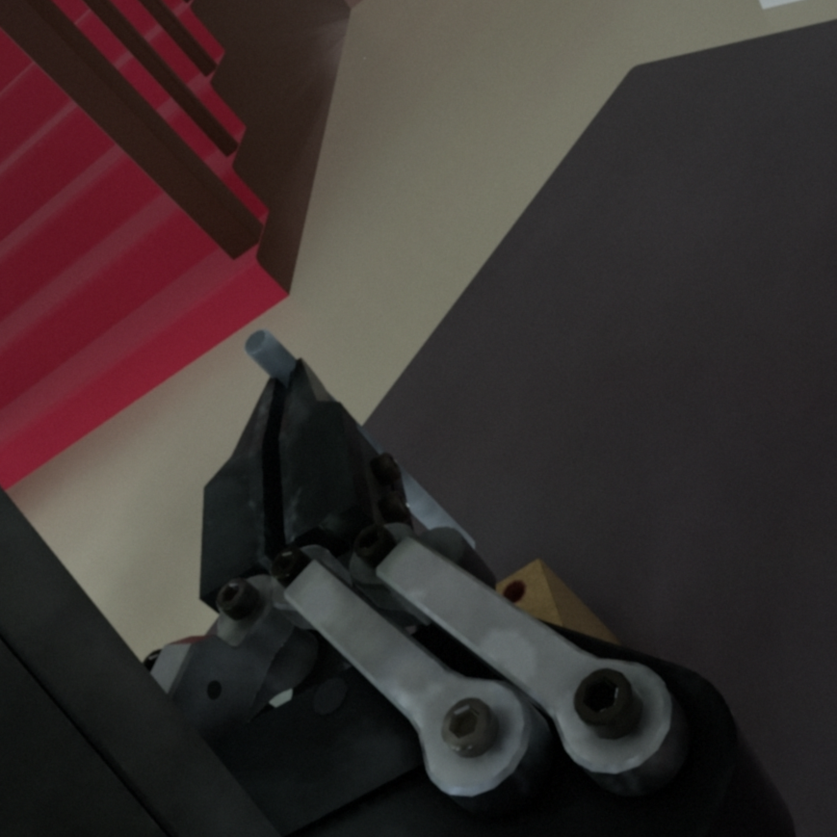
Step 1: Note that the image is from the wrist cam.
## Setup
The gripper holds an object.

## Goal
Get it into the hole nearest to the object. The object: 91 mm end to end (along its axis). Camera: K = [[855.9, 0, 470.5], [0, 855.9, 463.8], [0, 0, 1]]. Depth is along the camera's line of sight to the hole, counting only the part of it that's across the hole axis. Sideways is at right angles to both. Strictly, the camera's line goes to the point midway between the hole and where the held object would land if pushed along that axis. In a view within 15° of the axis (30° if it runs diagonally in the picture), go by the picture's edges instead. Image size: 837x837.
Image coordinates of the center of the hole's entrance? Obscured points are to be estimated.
x=513, y=592
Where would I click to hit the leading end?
x=465, y=548
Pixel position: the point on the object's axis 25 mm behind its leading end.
x=421, y=504
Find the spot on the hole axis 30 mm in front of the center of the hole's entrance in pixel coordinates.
x=453, y=534
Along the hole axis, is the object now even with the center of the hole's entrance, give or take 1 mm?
No
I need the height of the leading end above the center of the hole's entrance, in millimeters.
20.0
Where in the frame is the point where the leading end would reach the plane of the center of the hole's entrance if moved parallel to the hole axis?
x=505, y=586
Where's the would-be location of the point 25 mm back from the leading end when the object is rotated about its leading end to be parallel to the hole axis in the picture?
x=410, y=496
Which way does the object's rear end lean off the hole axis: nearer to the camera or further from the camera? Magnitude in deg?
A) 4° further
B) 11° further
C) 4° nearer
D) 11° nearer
D
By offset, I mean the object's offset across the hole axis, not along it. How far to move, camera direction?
4.4 mm toward the camera.
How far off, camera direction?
4.4 mm too far from the camera.
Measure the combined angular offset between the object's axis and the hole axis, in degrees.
11
